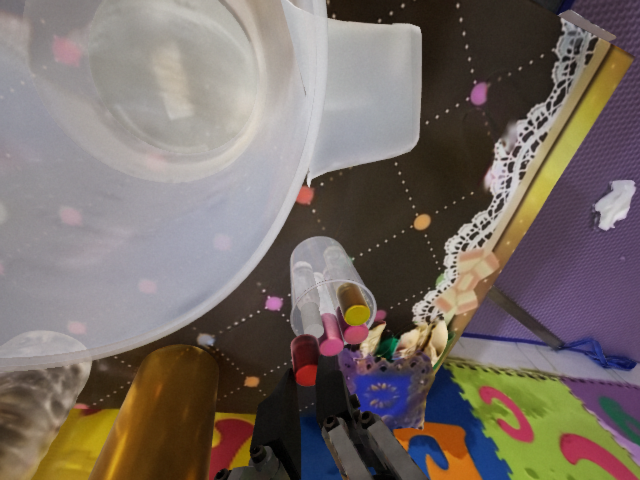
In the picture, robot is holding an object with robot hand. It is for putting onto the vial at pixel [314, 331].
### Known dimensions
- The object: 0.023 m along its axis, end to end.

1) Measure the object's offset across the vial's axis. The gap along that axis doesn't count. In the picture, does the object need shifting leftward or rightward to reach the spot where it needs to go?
It needs shifting rightward.
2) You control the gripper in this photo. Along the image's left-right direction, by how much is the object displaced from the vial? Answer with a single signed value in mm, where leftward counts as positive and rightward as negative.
+7.1 mm
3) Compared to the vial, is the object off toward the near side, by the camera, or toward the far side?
Toward the far side, 2.2 mm.
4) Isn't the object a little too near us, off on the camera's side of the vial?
No
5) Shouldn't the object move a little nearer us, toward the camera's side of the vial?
Yes
